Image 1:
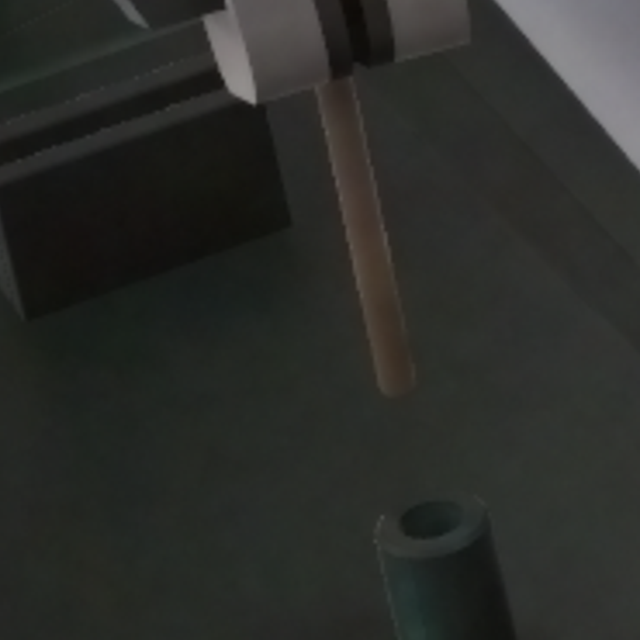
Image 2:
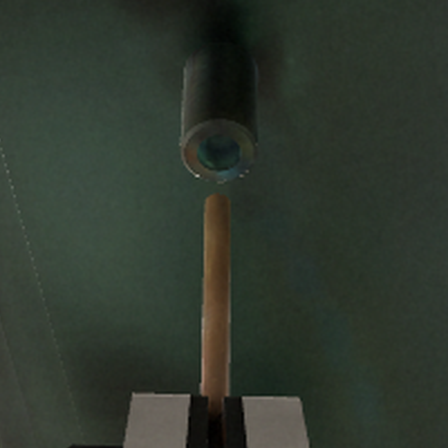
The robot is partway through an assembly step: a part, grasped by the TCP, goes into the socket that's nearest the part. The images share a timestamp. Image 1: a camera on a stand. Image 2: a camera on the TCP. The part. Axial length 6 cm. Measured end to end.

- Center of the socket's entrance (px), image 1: (431, 519)
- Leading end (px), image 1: (398, 388)
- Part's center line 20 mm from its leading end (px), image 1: (346, 140)
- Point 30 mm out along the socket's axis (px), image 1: (348, 148)
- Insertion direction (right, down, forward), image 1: [0.16, 0.84, 0.52]
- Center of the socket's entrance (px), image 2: (219, 153)
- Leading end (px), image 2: (217, 201)
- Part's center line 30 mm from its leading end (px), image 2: (214, 423)
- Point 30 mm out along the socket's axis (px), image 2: (214, 356)
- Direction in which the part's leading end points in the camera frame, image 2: [0.04, -0.77, 0.64]
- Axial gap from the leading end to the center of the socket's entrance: 9.8 mm
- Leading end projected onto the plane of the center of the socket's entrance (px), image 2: (219, 140)
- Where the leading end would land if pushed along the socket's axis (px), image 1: (425, 507)

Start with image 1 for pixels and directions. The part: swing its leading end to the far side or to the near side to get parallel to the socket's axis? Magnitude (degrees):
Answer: Near side, 0.6°

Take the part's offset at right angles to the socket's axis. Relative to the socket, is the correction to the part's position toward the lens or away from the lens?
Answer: Toward the lens

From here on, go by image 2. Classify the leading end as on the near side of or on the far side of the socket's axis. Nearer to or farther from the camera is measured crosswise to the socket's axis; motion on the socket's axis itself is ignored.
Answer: Near side

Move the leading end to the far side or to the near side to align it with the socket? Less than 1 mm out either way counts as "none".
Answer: Far side
